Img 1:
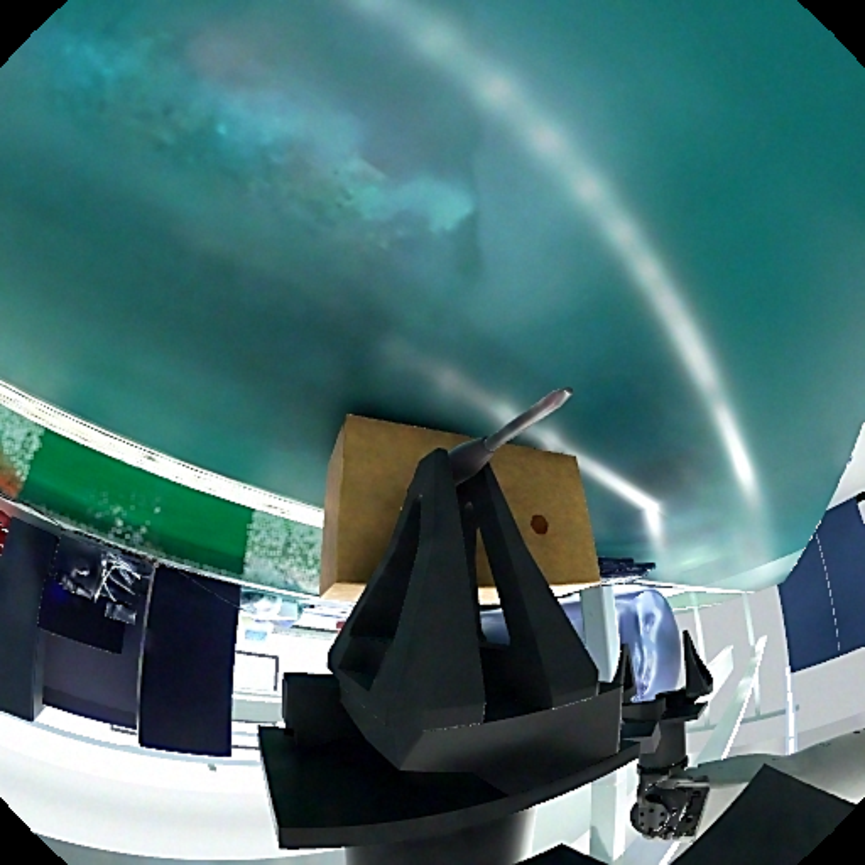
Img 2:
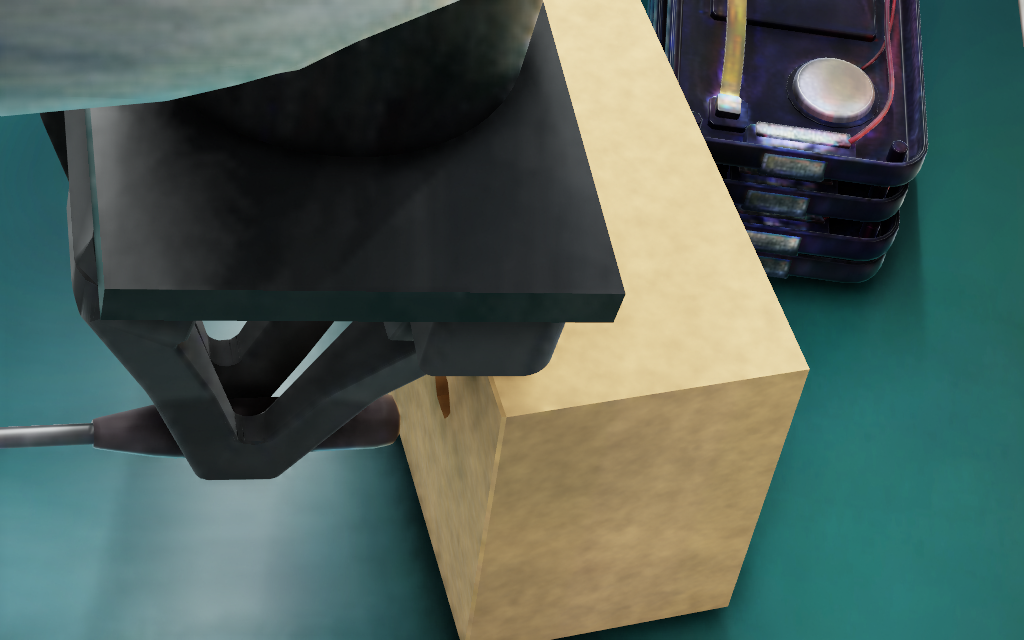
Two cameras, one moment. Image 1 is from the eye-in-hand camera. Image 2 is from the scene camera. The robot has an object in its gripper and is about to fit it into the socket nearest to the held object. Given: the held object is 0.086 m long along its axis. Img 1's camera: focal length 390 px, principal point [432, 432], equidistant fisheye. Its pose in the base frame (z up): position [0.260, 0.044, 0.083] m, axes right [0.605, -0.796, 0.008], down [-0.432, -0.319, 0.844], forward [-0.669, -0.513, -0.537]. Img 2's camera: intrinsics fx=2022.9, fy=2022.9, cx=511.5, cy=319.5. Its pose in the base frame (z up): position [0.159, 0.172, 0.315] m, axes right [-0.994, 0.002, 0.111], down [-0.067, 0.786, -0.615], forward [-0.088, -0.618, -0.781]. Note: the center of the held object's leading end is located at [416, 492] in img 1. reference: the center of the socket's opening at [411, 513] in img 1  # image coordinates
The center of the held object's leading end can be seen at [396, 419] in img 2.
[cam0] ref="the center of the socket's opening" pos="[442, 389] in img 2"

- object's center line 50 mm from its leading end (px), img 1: [484, 448]
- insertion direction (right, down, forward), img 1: [-0.38, 0.50, 0.78]
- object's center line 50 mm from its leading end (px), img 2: [111, 432]
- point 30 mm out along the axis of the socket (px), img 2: [274, 415]
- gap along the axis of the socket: 8.1 mm
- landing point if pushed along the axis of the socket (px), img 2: [440, 412]
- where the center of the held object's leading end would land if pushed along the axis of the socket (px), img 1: [410, 499]

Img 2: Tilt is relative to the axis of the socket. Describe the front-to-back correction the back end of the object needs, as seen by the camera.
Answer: Leaning away from the camera

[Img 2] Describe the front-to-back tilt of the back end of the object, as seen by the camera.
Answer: Leaning toward the camera

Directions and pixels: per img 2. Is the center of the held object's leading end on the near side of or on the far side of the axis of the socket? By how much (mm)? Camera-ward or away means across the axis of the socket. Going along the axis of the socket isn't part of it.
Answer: far side, 4.5 mm

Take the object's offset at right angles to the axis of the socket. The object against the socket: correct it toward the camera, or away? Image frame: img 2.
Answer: toward the camera

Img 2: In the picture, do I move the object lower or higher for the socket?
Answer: Move it higher in the picture.

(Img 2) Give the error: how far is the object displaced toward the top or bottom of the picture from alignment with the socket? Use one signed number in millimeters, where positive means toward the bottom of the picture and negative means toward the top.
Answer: +4.1 mm

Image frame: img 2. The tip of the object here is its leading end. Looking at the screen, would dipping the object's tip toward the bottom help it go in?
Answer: No

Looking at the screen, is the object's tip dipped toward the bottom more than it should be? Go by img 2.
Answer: Yes

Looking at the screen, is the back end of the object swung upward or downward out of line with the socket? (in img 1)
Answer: downward

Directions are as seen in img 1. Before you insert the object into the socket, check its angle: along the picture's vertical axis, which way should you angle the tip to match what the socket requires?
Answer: Down
